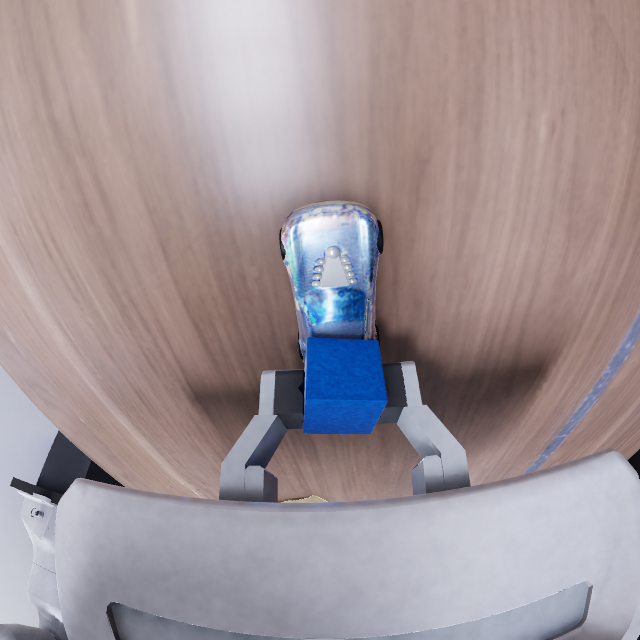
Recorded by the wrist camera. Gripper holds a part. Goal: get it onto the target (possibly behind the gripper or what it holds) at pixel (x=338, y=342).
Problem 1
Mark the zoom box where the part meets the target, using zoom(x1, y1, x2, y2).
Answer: zoom(290, 280, 450, 440)
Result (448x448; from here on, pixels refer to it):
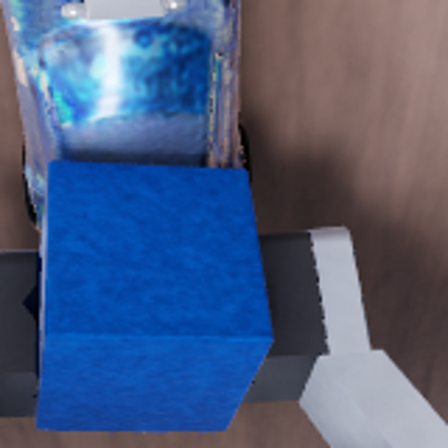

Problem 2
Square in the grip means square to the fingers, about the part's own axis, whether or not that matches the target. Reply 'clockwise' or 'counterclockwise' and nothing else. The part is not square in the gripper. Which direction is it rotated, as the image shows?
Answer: clockwise

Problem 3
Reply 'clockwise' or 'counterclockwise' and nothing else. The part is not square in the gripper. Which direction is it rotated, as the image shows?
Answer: clockwise

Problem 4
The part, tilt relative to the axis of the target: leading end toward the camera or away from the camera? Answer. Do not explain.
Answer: Toward

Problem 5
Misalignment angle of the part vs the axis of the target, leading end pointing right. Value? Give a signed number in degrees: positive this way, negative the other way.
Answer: 0

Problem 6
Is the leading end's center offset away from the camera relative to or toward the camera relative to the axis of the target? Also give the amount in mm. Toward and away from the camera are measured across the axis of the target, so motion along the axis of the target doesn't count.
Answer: 6.8 mm away

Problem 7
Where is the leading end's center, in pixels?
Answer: [136, 223]

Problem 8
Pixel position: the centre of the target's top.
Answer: [135, 176]

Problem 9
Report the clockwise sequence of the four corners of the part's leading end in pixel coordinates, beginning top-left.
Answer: [48, 157], [248, 166], [210, 277], [38, 271]

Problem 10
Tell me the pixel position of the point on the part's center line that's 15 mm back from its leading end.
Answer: [142, 320]

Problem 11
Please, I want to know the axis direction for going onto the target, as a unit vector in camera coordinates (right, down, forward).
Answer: [0.00, -0.65, 0.76]

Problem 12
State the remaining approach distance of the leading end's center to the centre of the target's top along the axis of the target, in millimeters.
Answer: 2.0 mm

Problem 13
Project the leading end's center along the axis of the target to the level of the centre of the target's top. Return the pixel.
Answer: [136, 212]

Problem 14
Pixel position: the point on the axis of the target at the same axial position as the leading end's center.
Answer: [135, 187]

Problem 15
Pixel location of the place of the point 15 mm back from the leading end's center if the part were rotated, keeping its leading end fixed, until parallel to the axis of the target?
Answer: [141, 313]
